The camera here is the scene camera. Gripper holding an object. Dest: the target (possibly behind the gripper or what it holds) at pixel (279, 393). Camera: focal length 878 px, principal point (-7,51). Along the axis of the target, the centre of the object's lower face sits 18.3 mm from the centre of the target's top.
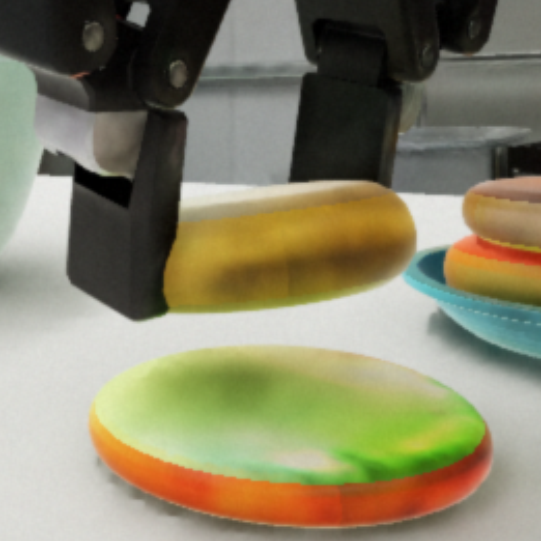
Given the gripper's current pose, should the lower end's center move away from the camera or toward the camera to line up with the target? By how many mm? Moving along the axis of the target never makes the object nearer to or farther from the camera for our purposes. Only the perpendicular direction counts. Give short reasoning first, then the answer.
Lower end at (252,293), target at (279,393)
Gap along the axis ≈ 18.3 mm
Pushed straight on, it lands at (255,387)
Its miss has a component of 4.2 px away from the camera
Scale that way ≈ 1.73 px/mm
Offset = 4.2 / 1.73 = 2.4 mm
Answer: Toward, 2.4 mm

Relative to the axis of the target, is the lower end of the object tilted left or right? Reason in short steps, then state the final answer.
Lower end at (252,293)
10 mm back along its center line: (243,241)
If it were straight, that would be at (250,242)
The difference has a component of 6.6 px left
At about 5.24 px/mm, that's 6.6 / 5.24 = 1.3 mm
Its top leans asin(1.3 / 10) = 7° that way, so its lower end points right
Answer: Right

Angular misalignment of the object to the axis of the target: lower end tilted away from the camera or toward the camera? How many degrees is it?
Toward, 5 deg
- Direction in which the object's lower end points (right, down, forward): [0.12, 0.98, -0.15]
